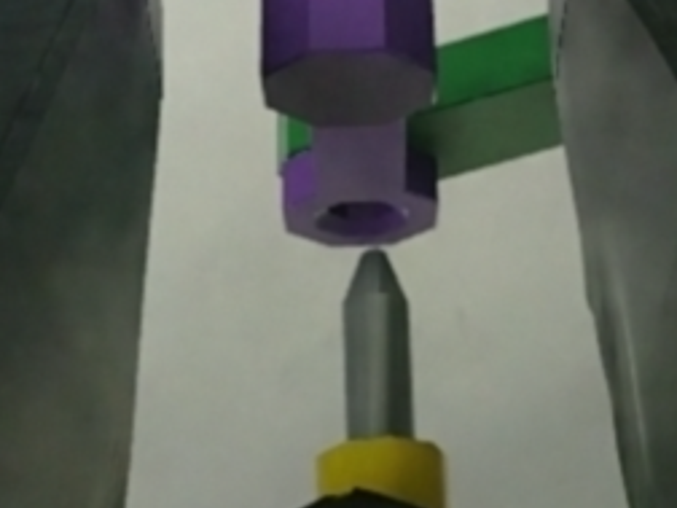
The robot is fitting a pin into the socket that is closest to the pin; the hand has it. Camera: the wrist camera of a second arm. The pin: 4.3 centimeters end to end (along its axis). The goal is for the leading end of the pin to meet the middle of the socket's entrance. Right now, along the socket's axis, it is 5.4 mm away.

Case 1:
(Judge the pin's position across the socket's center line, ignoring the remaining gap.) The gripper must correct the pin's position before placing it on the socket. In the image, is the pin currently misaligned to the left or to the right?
To the right
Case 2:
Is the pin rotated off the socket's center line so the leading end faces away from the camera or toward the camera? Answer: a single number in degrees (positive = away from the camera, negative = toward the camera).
-1
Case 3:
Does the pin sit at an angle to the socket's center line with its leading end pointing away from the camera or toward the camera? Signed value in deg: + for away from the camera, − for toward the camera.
-1
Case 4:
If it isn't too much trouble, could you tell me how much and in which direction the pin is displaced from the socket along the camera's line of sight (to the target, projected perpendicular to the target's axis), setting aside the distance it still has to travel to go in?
3.7 mm toward the camera
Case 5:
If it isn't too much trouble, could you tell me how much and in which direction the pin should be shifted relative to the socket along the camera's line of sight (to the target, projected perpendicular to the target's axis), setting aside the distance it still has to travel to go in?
3.7 mm away from the camera
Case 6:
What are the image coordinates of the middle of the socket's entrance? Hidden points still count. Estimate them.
(360, 218)
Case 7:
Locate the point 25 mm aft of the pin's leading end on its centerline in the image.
(382, 483)
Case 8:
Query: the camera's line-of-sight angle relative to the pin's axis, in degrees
70°
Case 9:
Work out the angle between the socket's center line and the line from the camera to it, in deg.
68°
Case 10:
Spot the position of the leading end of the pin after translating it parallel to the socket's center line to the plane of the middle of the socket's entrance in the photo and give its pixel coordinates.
(372, 205)
